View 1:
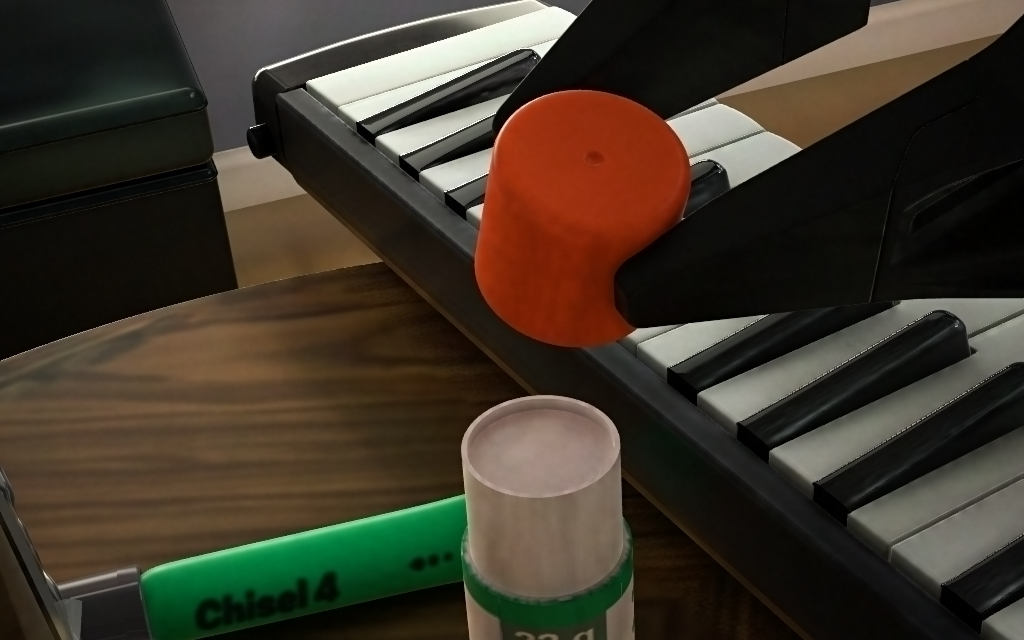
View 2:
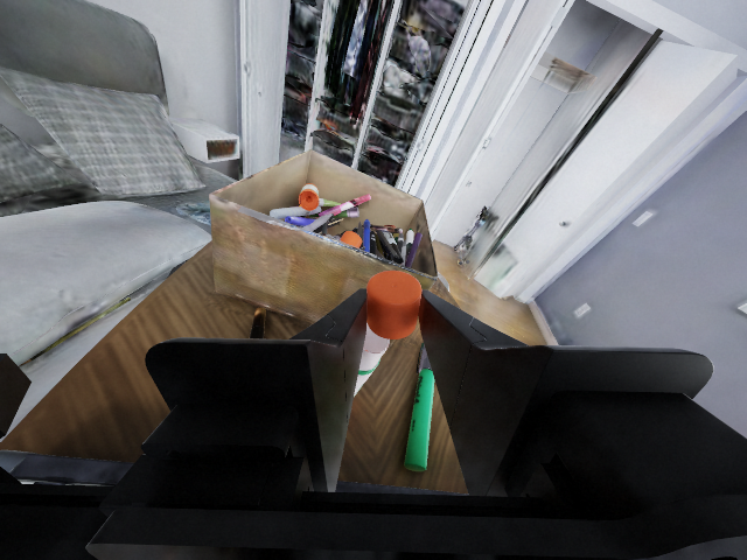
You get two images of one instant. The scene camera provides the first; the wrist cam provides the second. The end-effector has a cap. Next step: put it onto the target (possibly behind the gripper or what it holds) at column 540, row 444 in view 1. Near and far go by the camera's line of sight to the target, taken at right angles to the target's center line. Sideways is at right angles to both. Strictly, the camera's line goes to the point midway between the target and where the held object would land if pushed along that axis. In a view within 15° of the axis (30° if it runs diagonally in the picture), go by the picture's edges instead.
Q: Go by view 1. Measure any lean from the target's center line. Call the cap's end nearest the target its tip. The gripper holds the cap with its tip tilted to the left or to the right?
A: The tip is tilted to the left.

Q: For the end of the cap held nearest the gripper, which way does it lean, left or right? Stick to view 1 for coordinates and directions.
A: right

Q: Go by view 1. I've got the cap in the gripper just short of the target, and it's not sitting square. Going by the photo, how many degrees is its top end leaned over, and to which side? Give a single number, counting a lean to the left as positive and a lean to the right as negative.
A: -9°

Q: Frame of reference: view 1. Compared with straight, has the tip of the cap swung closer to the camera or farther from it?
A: farther

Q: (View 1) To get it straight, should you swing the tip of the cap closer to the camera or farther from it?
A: closer

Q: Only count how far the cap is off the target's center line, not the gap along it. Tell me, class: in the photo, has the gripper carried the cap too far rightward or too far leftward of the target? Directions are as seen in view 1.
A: It has carried it too far rightward.

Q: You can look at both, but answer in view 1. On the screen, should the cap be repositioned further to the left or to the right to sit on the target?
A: It should be repositioned further to the left.

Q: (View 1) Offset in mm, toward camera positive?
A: -4.5 mm

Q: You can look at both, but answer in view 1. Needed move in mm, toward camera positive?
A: 4.5 mm

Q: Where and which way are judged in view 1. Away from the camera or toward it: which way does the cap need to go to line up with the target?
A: toward
